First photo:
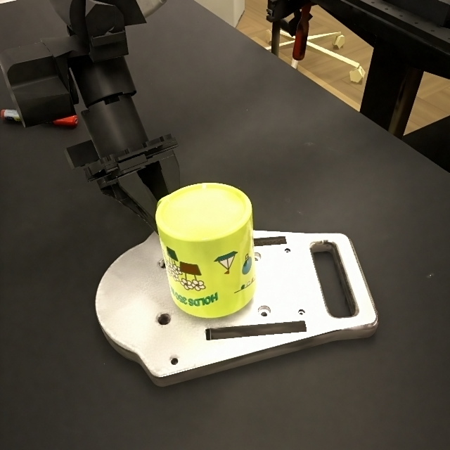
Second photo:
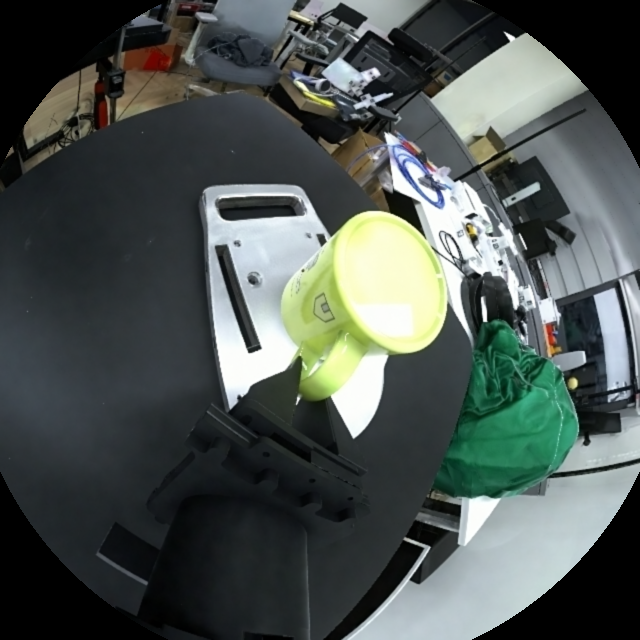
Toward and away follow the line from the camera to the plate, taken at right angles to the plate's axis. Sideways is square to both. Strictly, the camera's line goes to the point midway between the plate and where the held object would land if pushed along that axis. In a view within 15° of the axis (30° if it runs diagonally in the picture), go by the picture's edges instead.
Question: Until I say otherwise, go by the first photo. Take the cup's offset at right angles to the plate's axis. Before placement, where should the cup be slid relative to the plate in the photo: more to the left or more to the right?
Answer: It should be slid more to the right.
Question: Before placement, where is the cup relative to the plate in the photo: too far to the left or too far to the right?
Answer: It's too far to the left.
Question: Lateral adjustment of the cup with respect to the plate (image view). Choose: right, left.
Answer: Right
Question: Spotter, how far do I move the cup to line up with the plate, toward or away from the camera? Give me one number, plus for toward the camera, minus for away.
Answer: -12.5 mm
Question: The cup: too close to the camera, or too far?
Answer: Too close
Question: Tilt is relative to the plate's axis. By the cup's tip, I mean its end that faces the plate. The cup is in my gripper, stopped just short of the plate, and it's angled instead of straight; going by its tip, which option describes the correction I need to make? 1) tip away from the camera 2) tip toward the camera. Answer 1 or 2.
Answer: 1
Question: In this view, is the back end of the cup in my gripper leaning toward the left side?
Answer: Yes
